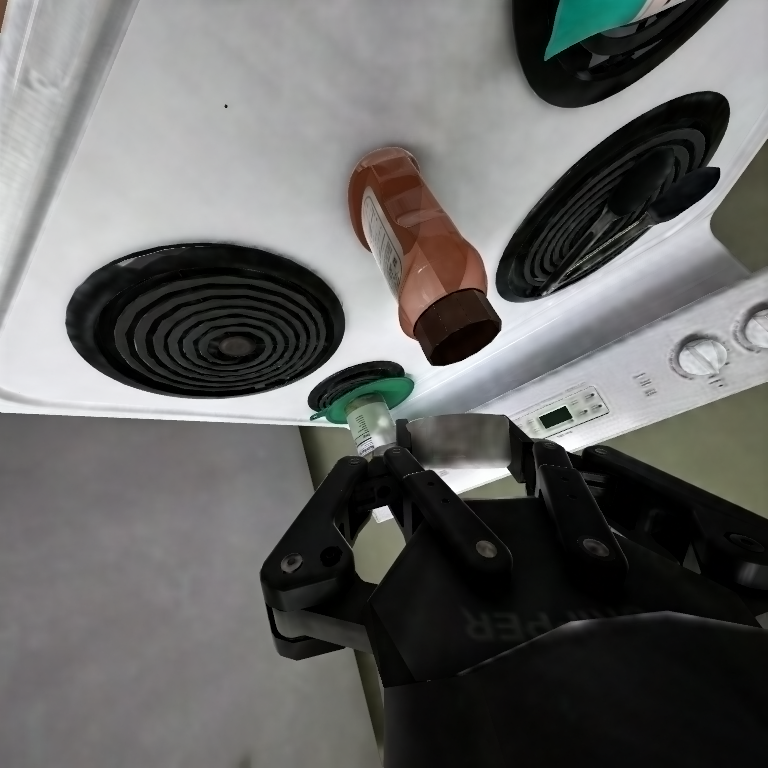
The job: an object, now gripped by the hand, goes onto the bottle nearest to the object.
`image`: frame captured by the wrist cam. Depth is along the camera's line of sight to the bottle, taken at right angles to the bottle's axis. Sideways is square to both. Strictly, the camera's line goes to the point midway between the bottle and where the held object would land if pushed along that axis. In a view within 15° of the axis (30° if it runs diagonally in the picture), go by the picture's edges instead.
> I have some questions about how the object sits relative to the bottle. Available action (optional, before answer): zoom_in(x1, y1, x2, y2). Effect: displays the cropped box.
zoom_in(260, 230, 540, 510)
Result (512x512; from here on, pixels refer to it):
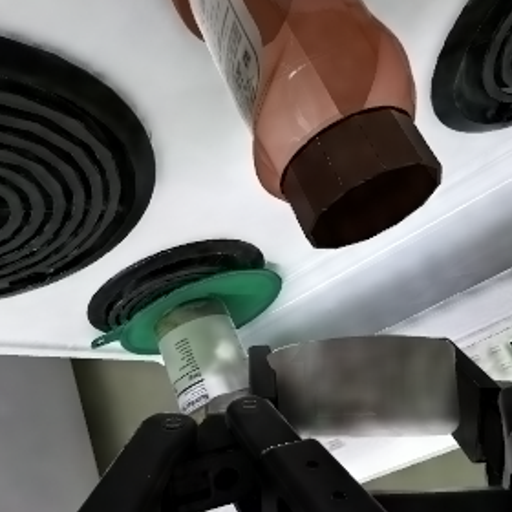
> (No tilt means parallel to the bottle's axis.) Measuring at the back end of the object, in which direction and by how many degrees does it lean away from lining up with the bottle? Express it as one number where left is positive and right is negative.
+19°
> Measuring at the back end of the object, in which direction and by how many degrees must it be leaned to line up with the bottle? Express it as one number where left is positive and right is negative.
-19°
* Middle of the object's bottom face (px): (356, 353)
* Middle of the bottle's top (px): (373, 210)
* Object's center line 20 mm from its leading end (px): (363, 422)
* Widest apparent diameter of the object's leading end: 187 px
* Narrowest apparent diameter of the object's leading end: 30 px
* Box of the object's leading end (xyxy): [266, 334, 453, 366]
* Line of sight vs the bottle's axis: 68 degrees
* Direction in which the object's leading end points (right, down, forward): [-0.02, -0.95, 0.31]
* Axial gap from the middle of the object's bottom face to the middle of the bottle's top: 40.8 mm
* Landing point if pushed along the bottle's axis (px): (303, 241)
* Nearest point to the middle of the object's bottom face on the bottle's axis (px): (435, 320)
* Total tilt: 19 degrees
